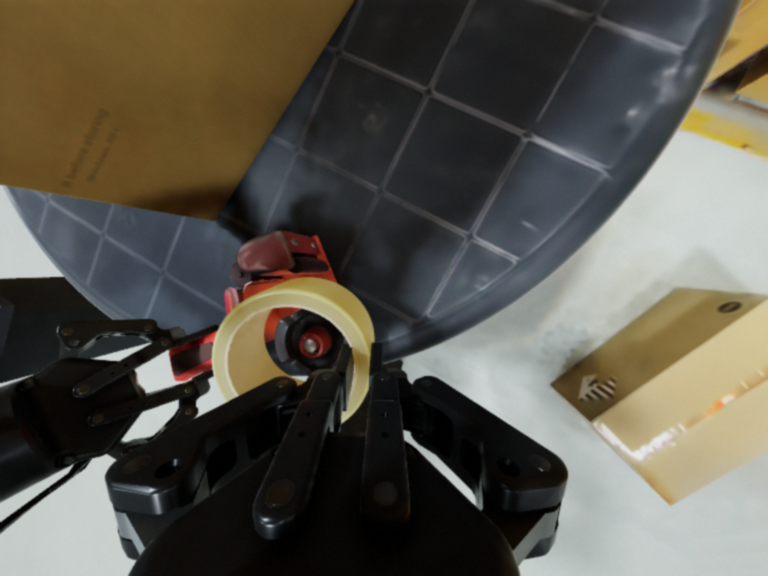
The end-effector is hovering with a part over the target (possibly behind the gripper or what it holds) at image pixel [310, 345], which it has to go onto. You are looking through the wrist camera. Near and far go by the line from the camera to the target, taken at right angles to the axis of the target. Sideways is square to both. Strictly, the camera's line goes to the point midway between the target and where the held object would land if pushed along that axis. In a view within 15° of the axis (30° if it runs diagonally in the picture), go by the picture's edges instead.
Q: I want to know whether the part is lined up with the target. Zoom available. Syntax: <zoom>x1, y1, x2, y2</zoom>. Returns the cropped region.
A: <zoom>210, 220, 400, 410</zoom>
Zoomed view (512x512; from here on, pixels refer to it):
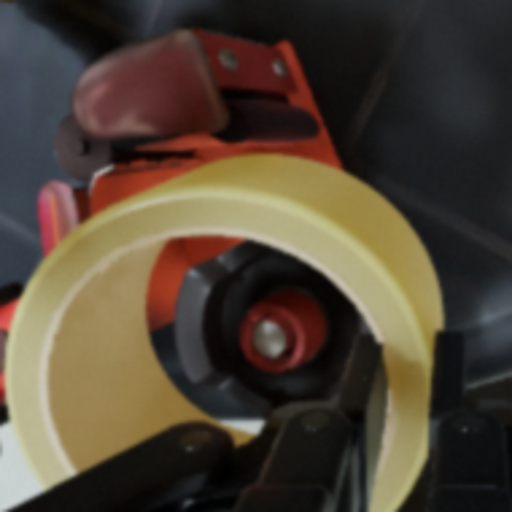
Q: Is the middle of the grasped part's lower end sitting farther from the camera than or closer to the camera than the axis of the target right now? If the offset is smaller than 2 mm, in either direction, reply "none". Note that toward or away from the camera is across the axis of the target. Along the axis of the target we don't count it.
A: Closer
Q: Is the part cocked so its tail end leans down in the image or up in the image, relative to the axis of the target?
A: Down
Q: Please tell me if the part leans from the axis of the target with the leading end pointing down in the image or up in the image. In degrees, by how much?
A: Up, 11°
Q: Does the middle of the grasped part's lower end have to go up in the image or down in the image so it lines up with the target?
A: Down
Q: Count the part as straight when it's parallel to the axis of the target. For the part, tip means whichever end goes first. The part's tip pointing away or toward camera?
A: away
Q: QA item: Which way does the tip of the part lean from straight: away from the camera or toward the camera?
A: The tip leans 6° away from the camera.
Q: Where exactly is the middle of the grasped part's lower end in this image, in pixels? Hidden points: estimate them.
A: x=276, y=318
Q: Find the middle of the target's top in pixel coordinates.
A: x=272, y=338
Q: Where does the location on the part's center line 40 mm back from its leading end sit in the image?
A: x=232, y=381
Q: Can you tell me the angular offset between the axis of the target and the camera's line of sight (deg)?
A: 31°
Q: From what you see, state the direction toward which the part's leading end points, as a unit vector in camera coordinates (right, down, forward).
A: [-0.01, -0.19, 0.98]
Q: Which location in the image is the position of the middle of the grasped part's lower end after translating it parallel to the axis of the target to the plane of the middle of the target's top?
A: x=291, y=309
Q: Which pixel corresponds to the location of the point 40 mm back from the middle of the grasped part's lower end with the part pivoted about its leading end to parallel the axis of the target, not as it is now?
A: x=199, y=363
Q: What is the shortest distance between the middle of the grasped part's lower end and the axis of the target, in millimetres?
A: 12 mm
